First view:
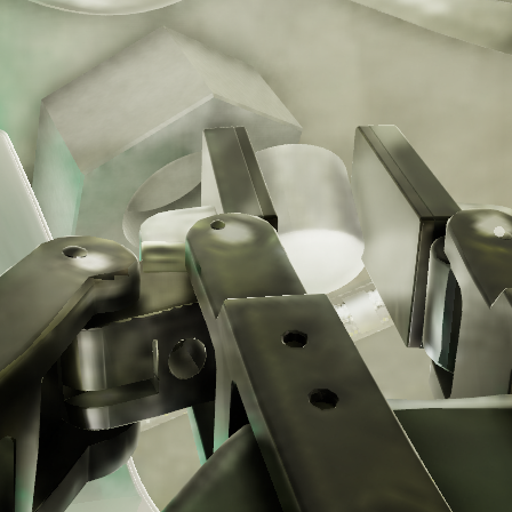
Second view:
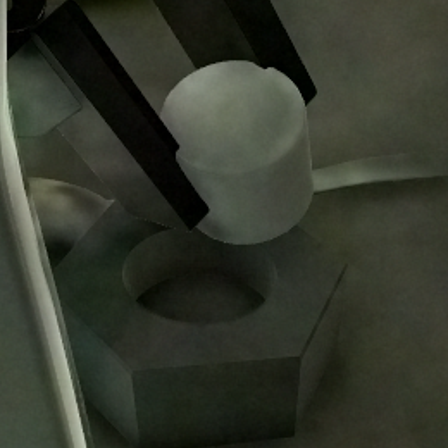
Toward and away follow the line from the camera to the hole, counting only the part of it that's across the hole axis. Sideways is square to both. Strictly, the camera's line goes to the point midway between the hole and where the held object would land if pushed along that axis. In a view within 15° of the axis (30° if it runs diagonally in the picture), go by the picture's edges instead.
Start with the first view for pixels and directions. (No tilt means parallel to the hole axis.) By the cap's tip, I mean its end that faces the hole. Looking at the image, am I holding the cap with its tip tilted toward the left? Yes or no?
No
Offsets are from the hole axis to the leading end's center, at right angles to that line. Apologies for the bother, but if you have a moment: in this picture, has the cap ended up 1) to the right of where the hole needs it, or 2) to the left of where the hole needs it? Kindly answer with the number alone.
1
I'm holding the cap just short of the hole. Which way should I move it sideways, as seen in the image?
Left.
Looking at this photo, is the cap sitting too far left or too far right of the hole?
It's sitting too far right.
